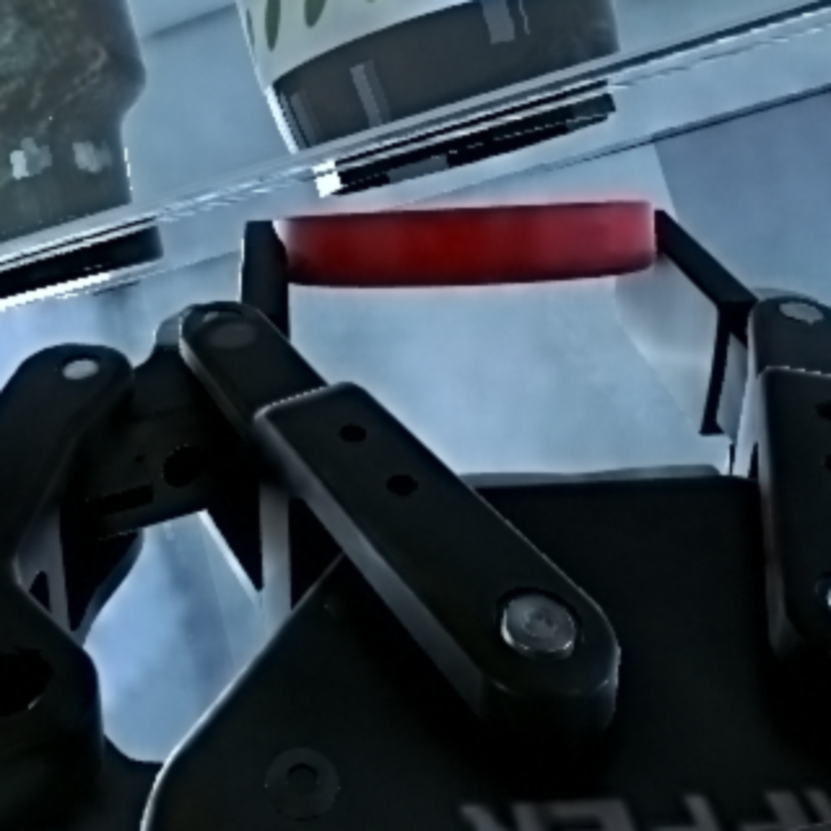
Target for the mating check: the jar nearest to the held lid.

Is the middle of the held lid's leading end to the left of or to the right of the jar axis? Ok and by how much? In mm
left, 4.1 mm
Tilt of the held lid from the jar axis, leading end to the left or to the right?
right
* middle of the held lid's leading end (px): [457, 209]
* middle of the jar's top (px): [467, 158]
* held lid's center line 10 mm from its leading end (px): [460, 267]
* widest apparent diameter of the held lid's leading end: 380 px
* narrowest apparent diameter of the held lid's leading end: 3 px
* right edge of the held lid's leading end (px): [649, 200]
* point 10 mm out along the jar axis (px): [481, 209]
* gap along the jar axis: 8.9 mm
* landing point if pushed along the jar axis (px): [443, 159]
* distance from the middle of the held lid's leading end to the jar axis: 16.1 mm
